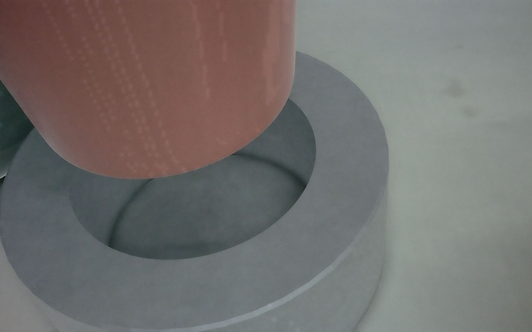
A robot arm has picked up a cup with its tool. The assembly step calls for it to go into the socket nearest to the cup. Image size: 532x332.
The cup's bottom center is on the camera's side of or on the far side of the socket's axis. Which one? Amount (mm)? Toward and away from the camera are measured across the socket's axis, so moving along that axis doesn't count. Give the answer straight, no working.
Camera's side, 7 mm

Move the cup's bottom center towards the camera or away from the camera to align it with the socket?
Away

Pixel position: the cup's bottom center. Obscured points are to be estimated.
(168, 88)

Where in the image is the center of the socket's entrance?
(191, 155)

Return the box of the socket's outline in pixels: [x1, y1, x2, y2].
[68, 76, 315, 259]

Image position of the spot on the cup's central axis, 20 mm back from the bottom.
(146, 17)

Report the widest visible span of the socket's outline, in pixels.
253 px

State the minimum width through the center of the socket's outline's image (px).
175 px

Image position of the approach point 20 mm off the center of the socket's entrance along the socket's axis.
(175, 102)

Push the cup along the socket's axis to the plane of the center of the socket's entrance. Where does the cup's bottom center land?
(194, 173)

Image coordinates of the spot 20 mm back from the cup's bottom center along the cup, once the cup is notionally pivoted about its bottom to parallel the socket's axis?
(146, 16)
